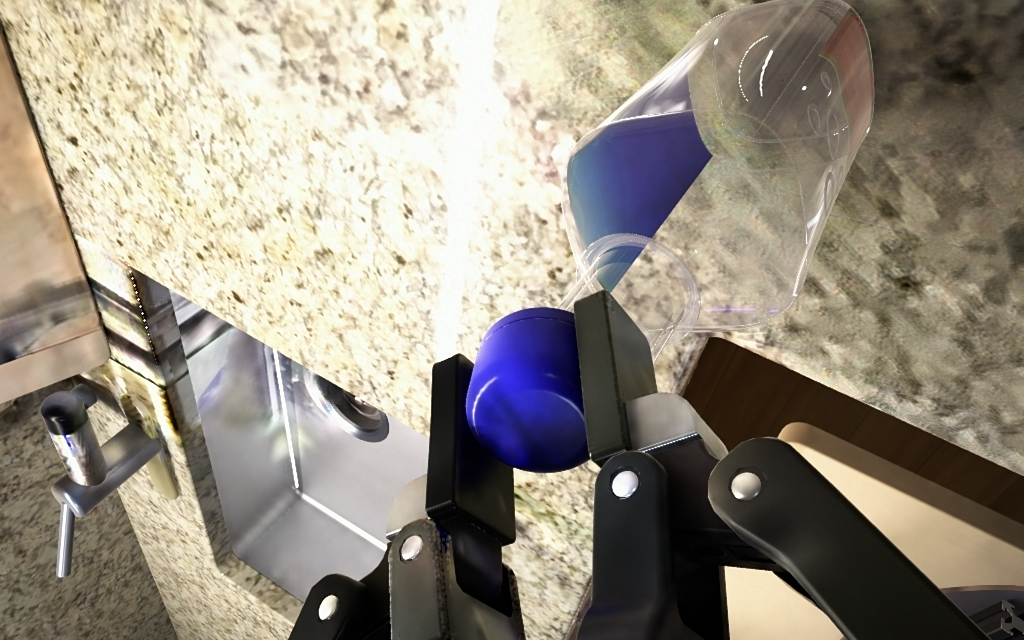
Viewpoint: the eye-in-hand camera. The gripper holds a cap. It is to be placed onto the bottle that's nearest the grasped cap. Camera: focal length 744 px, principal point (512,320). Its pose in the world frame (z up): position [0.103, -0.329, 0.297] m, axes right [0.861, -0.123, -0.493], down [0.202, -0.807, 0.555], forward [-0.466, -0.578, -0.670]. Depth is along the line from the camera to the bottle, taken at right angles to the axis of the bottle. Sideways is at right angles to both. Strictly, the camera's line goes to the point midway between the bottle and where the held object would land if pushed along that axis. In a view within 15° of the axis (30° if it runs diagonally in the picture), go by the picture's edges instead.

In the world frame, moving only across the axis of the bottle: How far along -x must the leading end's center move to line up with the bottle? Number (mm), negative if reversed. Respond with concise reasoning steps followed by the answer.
Move right ≈ 6.4 mm, along [0.85, -0.52, 0.00]
Move to the far side ≈ -2.8 mm, along [-0.52, -0.85, 0.00]
x: 6.4 × 0.85 + -2.8 × -0.52 = 6.9 mm
Answer: -6.9
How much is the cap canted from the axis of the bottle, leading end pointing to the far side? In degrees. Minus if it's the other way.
15
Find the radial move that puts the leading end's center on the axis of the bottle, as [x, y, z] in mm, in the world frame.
[6.9, -0.9, 0.0]
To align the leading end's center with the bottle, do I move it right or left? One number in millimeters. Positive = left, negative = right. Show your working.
Leading end at (547,365), bottle at (600,342)
Gap along the axis ≈ 12.8 mm
Pushed straight on, it lands at (572,332)
Its miss has a component of 28.3 px left
Scale that way ≈ 4.42 px/mm
Offset = 28.3 / 4.42 = 6.4 mm
Answer: -6.4
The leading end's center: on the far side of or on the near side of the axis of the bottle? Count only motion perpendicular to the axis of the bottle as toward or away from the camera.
far side
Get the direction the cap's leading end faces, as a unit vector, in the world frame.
[-0.37, -0.05, -0.93]
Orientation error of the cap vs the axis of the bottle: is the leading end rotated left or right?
left
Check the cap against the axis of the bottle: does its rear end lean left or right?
right
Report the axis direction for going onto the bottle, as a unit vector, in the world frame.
[0.00, 0.00, -1.00]
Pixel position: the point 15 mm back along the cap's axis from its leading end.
(539,410)
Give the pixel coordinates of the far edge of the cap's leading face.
(519,412)
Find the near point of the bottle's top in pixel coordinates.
(626,308)
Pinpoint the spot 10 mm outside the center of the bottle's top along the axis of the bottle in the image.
(581,368)
